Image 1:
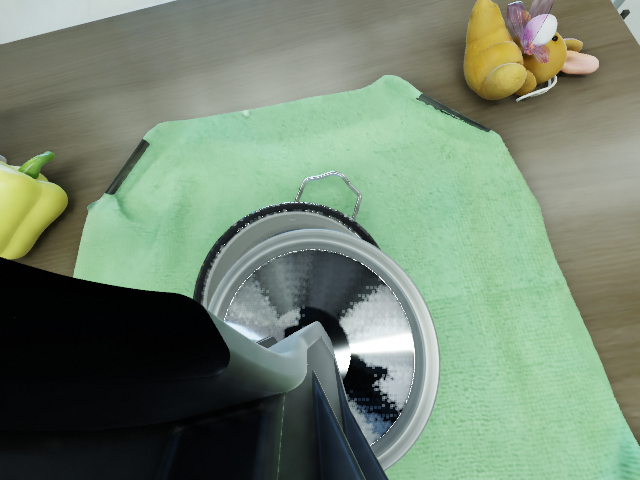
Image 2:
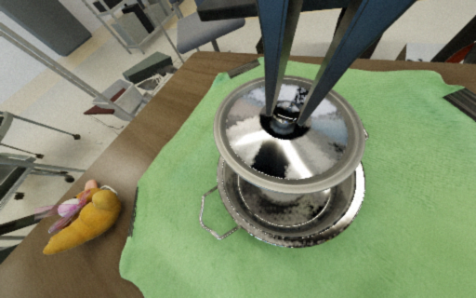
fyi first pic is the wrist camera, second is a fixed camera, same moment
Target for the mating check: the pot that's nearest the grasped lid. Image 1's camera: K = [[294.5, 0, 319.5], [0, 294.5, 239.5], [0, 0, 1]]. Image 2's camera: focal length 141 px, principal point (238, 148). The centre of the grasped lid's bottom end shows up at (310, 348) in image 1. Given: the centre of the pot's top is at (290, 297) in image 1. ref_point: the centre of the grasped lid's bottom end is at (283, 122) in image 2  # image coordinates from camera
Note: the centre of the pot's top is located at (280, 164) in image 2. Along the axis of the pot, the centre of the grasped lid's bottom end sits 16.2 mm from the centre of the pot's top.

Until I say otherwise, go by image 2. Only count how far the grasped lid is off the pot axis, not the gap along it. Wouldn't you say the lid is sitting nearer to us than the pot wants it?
No
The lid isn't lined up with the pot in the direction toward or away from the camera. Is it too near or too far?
Too far
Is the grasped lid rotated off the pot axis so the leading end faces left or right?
left
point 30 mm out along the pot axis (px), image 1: (275, 290)
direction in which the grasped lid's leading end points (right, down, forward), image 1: [0.24, 0.13, 0.96]
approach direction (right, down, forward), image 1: [0.10, 0.27, 0.96]
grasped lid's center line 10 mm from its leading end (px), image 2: (286, 112)
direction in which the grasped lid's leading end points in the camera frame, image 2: [0.07, 0.48, 0.88]
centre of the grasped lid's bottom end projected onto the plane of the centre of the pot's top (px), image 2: (282, 135)
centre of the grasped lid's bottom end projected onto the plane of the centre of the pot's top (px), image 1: (315, 345)
